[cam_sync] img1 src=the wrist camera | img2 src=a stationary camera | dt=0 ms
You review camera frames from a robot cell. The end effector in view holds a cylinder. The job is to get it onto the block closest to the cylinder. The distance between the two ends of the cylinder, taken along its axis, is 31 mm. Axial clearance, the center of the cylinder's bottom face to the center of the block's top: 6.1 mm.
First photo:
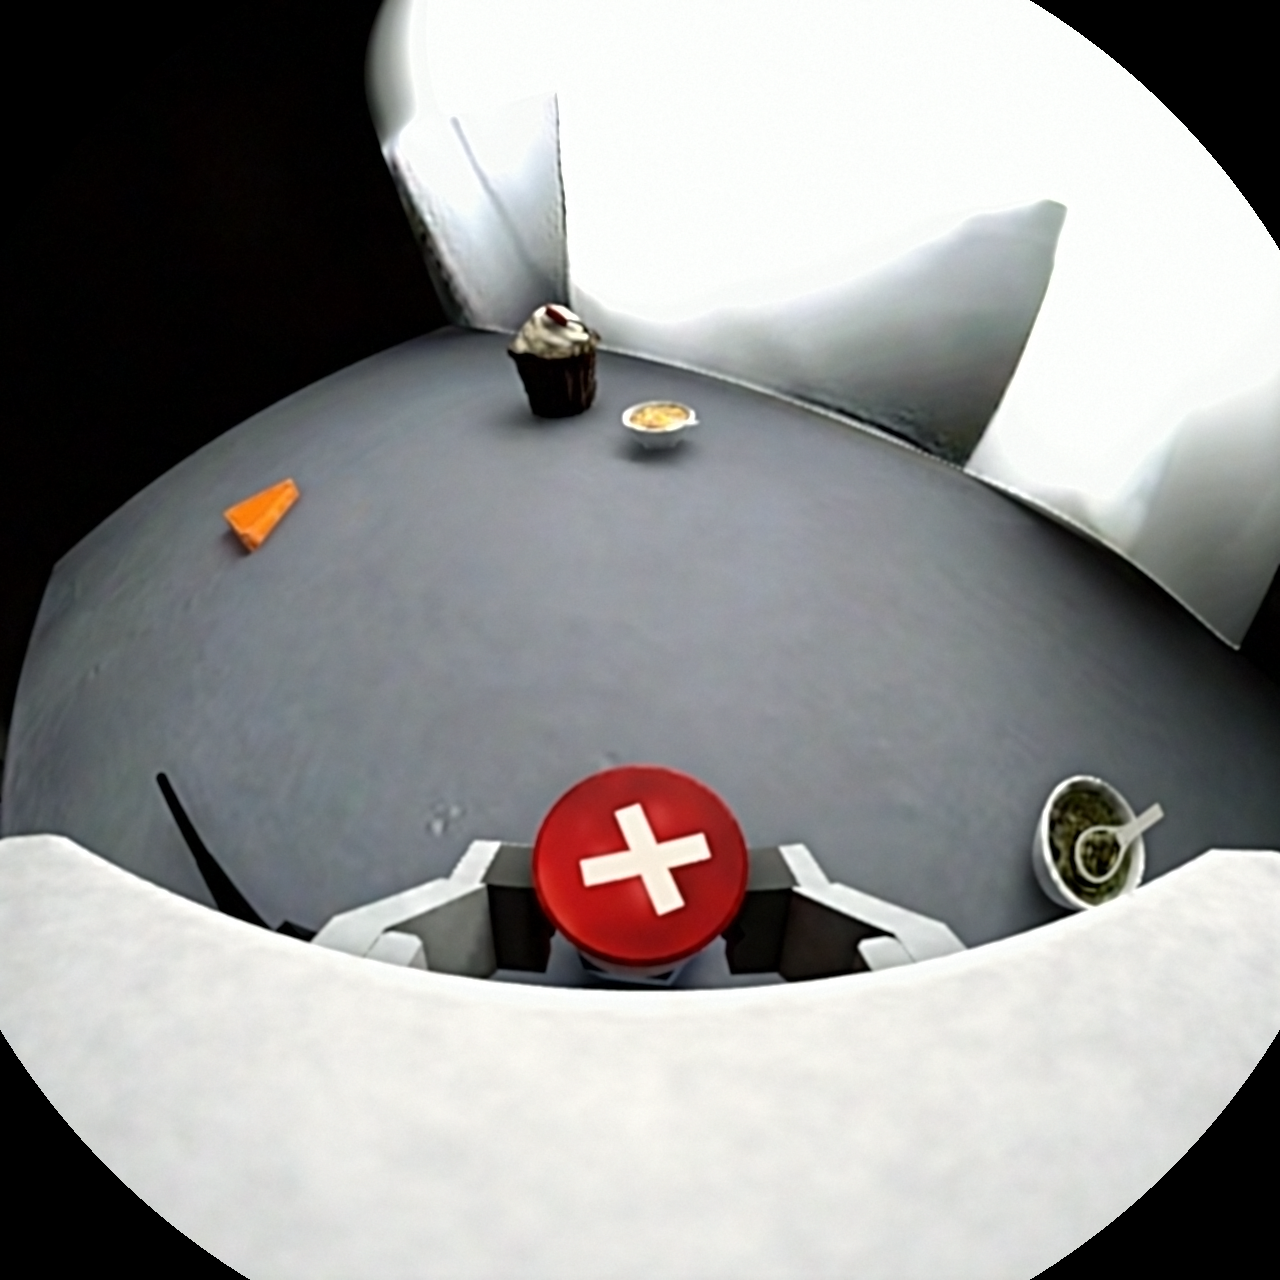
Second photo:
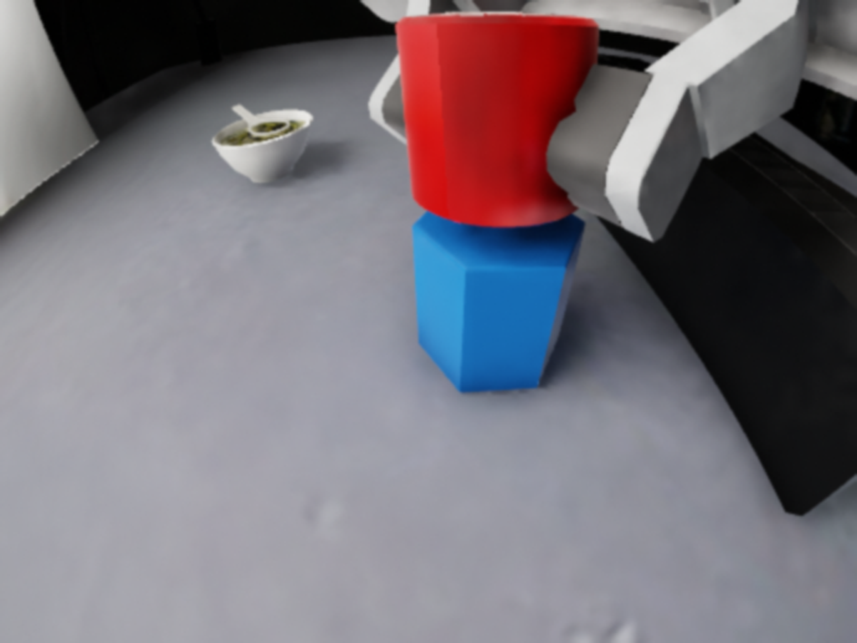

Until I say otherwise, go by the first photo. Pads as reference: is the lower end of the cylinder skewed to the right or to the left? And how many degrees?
0 degrees
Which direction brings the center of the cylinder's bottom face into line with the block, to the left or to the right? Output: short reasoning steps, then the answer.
Lower end at [638, 901], block at [634, 908]
Gap along the axis ≈ 6.1 mm
Pushed straight on, it lands at [640, 907]
Its miss has a component of 5.5 px to the right
Scale that way ≈ 4.9 px/mm
Offset = 5.5 / 4.9 = 1.1 mm
=> Left
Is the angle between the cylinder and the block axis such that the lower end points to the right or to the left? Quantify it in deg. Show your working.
Lower end at [638, 901]
30 mm back along its center line: [640, 860]
If it were straight, that would be at [623, 858]
The difference has a component of 16.7 px to the right
At about 7.08 px/mm, that's 16.7 / 7.08 = 2.4 mm
Its back end leans asin(2.4 / 30) = 5° that way, so its lower end points to the left
=> Left, 5 degrees
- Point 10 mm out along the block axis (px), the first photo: [630, 898]
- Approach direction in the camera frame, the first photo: [0.06, 0.65, 0.76]
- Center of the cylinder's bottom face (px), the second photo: [498, 189]
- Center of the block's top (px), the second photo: [501, 220]
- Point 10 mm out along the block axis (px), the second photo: [505, 171]
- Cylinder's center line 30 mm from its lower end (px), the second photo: [497, 18]
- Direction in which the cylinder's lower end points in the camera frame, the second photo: [0.07, 0.76, 0.65]
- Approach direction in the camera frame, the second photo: [0.02, 0.71, 0.70]
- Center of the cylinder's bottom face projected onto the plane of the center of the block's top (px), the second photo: [496, 218]
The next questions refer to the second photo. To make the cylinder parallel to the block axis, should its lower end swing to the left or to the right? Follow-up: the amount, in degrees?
Left, 3 degrees
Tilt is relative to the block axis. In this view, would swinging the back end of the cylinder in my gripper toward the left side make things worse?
Yes
